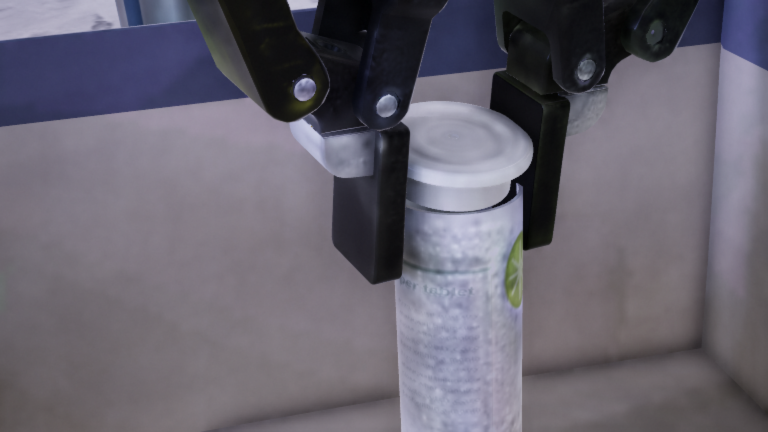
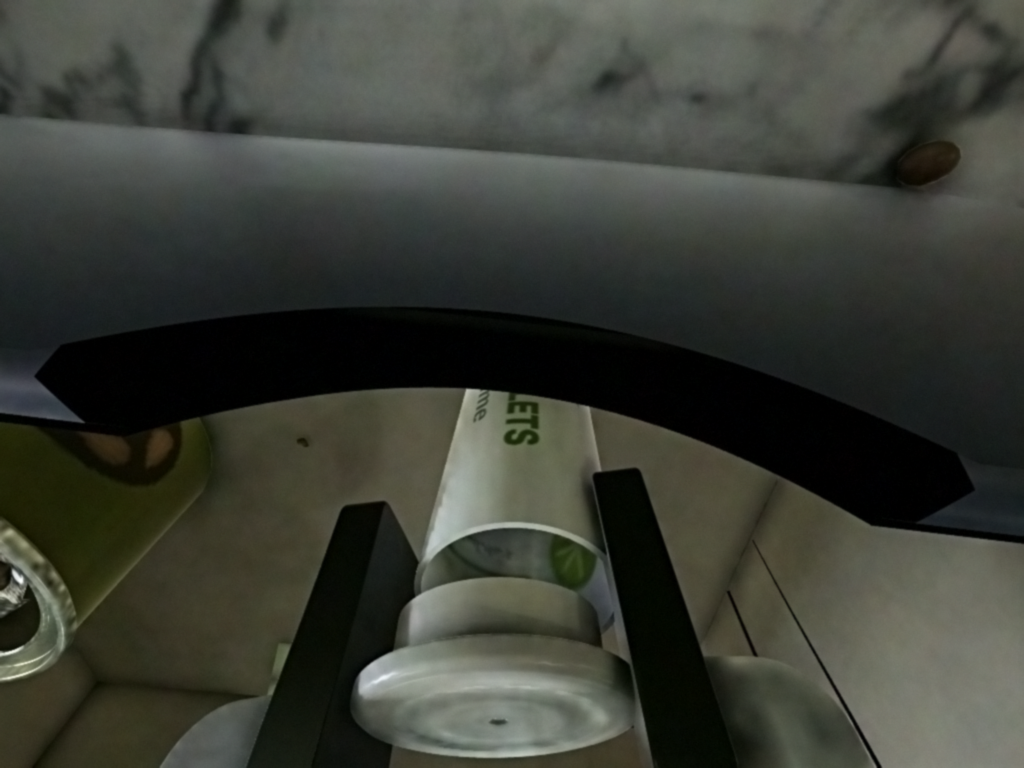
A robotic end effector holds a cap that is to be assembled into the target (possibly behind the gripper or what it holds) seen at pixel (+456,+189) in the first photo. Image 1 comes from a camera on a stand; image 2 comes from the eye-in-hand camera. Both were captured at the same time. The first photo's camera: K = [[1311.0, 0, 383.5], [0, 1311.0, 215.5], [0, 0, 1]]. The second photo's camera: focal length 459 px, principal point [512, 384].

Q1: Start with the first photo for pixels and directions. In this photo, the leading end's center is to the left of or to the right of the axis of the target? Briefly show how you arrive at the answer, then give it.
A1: Leading end at [448, 179], target at [456, 189]
Gap along the axis ≈ 3.4 mm
Pushed straight in, it lands at [449, 193]
Its miss has a component of 7.7 px to the left
Scale that way ≈ 4.47 px/mm
Offset = 7.7 / 4.47 = 1.7 mm
So: left

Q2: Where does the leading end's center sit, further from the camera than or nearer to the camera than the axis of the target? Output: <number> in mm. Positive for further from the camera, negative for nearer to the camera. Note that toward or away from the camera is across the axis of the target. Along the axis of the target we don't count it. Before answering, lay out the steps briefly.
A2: The first photo: leading end at [448, 179], target at [456, 189]
The second photo: leading end at [498, 627], target at [518, 597]
Let g be the gap along the axis, d the offset away from the first photo's camera, and s the offset to the right in the first photo
s ≈ -1.7 mm
In the first photo it looks 2.2 mm out along the axis: 0.93 g + 0.38 d = 2.2
In the second photo it looks 3.8 mm out along the axis: 0.81 g - 0.55 d + 0.19 s = 3.8
Solving: g = 3.4 mm, d = -2.5 mm
So: -2.5

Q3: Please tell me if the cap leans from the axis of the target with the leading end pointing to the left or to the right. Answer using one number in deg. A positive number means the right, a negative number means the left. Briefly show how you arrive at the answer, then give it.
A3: Leading end at [448, 179]
10 mm back along its center line: [453, 139]
If it were straight, that would be at [447, 136]
The difference has a component of 5.5 px to the right
At about 4.58 px/mm, that's 5.5 / 4.58 = 1.2 mm
Its tail end leans asin(1.2 / 10) = 7° that way, so its leading end points to the left
So: -7

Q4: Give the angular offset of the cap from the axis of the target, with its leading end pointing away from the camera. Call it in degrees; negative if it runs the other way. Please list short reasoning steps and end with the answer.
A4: Leading end at [448, 179]
10 mm back along its center line: [453, 139]
If it were straight, that would be at [447, 136]
The difference has a component of 2.2 px nearer to the camera
At about 1.56 px/mm, that's 2.2 / 1.56 = 1.4 mm
Its tail end leans asin(1.4 / 10) = 8° that way, so its leading end points further from the camera
So: 8
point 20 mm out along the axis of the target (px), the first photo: [454, 104]
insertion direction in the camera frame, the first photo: [0.04, 0.92, 0.39]
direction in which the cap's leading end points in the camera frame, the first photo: [-0.07, 0.85, 0.52]
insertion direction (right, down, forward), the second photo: [0.05, -0.49, 0.87]
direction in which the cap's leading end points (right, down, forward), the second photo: [-0.02, -0.64, 0.77]
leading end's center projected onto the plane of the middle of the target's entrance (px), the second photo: [500, 604]

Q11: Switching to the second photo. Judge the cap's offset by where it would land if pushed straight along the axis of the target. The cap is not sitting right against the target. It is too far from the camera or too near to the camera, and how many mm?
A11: Too far from the camera, by 1.9 mm.

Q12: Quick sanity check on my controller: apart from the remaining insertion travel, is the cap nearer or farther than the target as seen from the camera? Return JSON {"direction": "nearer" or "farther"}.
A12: {"direction": "farther"}
